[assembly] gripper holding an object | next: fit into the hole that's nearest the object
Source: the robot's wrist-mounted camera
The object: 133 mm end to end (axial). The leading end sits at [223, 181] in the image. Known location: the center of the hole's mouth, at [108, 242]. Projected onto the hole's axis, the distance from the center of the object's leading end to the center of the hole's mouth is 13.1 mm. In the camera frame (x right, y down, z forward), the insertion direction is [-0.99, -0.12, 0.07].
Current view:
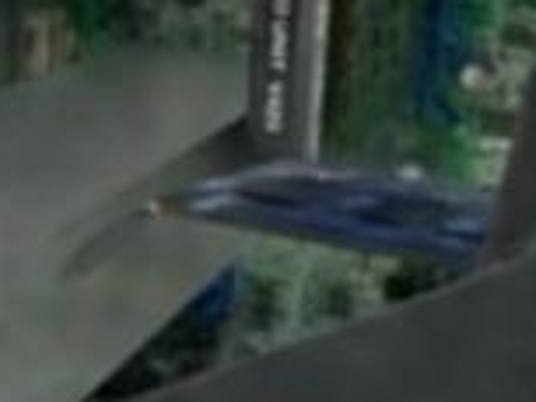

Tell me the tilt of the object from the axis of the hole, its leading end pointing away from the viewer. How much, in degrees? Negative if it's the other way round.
16

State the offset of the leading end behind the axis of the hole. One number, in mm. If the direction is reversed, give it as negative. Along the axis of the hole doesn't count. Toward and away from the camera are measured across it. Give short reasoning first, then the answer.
Leading end at [223, 181], hole at [108, 242]
Gap along the axis ≈ 13.1 mm
Pushed straight in, it lands at [121, 168]
Its miss has a component of 1.9 px away from the viewer
Scale that way ≈ 2.81 px/mm
Offset = 1.9 / 2.81 = 0.7 mm
So: 0.7

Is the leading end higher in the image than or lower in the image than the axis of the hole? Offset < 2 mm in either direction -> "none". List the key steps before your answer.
Leading end at [223, 181], hole at [108, 242]
Gap along the axis ≈ 13.1 mm
Pushed straight in, it lands at [121, 168]
Its miss has a component of 74.6 px toward the top of the picture
Scale that way ≈ 8.0 px/mm
Offset = 74.6 / 8.0 = 9.3 mm
So: higher

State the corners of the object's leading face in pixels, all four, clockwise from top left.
[150, 200], [286, 156], [286, 165], [150, 210]

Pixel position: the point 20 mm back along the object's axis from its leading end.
[365, 208]

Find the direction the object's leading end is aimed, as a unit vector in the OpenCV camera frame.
[-0.93, -0.16, 0.34]

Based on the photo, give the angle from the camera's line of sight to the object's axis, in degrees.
58

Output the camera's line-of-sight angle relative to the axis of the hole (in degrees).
70
